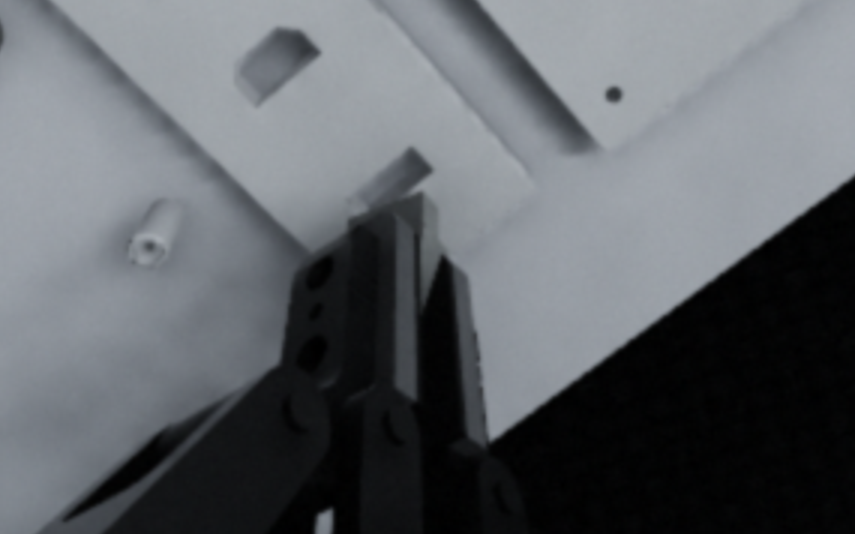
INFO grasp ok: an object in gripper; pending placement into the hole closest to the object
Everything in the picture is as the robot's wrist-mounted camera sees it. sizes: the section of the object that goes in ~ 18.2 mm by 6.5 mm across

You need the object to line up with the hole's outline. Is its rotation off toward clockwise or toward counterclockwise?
It's off toward clockwise.
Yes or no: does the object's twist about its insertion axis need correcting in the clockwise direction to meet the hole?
No
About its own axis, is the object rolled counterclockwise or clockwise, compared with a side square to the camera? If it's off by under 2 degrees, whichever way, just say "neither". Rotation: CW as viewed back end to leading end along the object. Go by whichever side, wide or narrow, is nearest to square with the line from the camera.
counterclockwise
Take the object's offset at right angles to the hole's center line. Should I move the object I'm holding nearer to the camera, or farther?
I should move it nearer.
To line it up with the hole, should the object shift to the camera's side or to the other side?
the camera's side
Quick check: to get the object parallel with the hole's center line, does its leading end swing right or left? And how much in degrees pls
6 degrees left
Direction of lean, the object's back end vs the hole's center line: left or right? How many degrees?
6 degrees left
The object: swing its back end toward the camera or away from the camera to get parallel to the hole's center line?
toward
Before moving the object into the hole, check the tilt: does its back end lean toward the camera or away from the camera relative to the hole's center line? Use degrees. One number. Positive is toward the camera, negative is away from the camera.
-20
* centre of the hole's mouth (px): (389, 186)
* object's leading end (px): (392, 214)
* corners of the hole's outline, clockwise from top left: (344, 201), (411, 146), (434, 170), (367, 224)
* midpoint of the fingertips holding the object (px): (389, 290)
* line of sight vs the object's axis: 48 degrees
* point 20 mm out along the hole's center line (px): (392, 230)
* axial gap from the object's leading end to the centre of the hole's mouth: 10 mm
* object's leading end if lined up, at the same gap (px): (390, 207)
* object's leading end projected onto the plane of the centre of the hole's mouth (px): (391, 192)
